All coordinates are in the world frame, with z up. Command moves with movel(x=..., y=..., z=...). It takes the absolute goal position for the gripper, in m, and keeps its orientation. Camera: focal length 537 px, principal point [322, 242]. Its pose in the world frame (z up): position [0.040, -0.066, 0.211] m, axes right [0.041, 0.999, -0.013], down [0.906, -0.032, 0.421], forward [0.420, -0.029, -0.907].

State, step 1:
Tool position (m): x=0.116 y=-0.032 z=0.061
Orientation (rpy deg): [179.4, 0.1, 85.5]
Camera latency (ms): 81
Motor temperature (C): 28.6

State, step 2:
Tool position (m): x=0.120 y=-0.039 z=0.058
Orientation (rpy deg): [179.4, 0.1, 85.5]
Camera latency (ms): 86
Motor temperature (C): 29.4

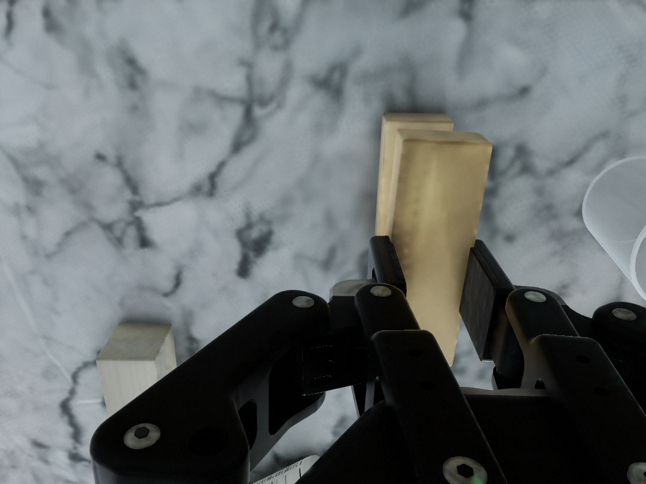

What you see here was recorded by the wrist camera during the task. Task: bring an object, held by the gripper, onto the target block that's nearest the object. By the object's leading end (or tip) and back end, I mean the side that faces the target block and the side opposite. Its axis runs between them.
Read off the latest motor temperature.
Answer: 29.4 C
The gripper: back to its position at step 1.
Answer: movel(x=0.116, y=-0.032, z=0.061)
